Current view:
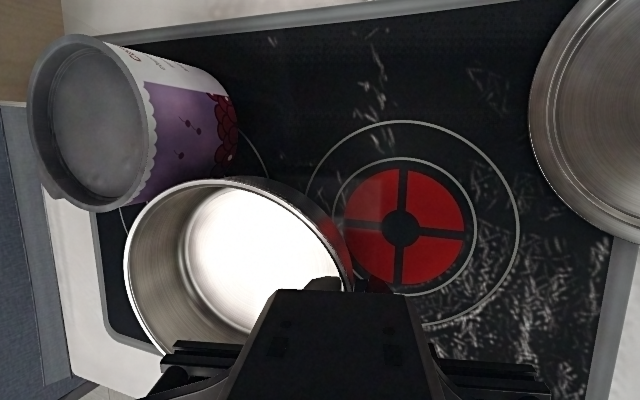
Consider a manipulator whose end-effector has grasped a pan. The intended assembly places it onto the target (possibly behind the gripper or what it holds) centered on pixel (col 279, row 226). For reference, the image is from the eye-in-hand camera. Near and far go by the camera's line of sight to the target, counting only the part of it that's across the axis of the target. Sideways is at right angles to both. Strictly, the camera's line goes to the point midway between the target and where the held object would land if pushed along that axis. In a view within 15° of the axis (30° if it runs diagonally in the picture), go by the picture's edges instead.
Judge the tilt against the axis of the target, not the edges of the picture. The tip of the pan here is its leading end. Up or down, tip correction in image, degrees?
Down 9°
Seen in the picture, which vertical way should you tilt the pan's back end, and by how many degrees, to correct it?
Up, 9°
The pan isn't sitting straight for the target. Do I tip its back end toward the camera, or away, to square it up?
Away
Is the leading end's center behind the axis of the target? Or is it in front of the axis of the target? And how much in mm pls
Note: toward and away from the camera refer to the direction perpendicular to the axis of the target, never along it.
12.7 mm behind
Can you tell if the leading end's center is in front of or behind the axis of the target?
behind
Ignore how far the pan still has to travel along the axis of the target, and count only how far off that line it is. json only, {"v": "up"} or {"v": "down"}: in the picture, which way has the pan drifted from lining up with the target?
{"v": "down"}
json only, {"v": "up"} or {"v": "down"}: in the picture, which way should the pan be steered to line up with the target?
{"v": "up"}
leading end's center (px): (260, 266)
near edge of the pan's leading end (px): (331, 222)
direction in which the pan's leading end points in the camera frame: [0.23, -0.29, 0.93]
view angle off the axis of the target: 32°
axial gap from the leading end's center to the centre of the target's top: 12.5 mm
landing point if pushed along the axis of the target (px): (273, 257)
